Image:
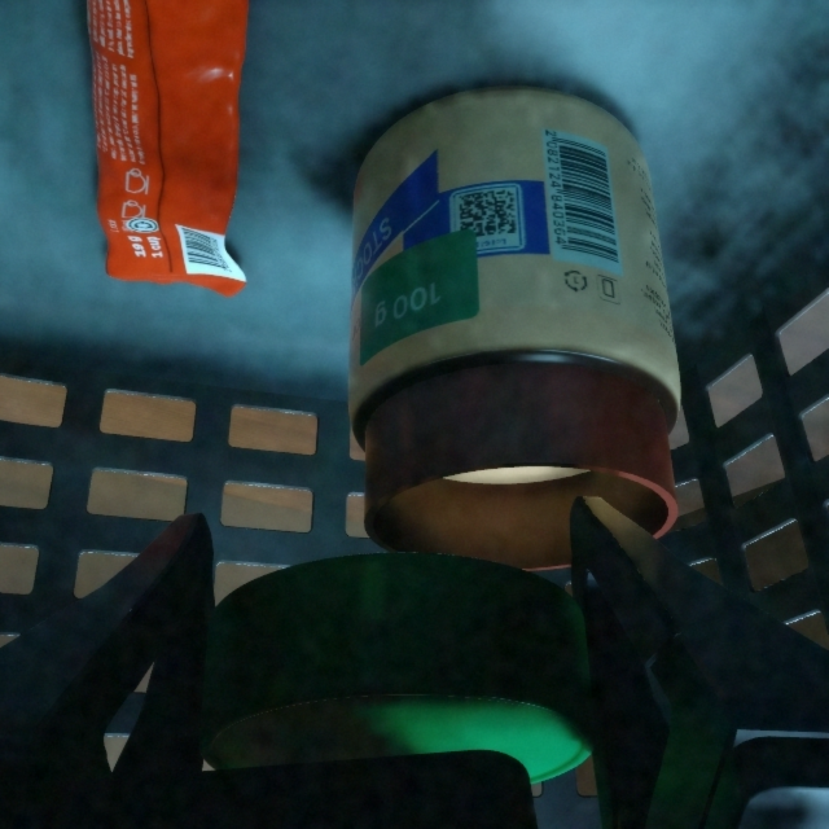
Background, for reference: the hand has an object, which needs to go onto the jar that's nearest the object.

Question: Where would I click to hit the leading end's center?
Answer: (397, 634)
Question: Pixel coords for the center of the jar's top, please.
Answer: (518, 525)
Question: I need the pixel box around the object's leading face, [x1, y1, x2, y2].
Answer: [209, 551, 584, 695]
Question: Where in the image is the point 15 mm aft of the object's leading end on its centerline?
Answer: (398, 719)
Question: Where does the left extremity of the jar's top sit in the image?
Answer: (363, 528)
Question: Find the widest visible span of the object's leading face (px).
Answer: 375
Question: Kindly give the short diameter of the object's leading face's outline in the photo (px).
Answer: 143
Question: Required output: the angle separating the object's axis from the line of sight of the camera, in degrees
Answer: 68
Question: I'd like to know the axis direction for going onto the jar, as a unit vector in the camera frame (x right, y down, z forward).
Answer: [0.00, -0.89, 0.45]
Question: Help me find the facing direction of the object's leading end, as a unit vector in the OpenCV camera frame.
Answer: [-0.02, -0.82, 0.57]
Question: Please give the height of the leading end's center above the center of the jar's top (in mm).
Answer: 21.5
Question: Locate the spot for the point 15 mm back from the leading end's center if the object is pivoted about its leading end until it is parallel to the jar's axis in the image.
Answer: (396, 722)
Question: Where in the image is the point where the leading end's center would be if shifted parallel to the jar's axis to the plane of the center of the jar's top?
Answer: (397, 520)
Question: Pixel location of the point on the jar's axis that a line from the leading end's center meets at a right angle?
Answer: (525, 638)
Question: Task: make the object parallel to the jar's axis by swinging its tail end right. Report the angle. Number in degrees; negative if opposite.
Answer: -1
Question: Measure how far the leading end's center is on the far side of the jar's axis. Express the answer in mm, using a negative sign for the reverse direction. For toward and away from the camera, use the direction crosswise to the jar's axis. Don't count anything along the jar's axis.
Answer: -4.2
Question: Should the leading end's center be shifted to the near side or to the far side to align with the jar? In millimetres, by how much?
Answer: 4.2 mm to the far side
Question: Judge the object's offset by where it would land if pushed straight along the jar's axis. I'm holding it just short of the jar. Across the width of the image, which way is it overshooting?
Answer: To the left.
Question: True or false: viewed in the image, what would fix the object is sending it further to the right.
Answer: True
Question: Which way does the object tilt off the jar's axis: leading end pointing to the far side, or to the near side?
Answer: far side
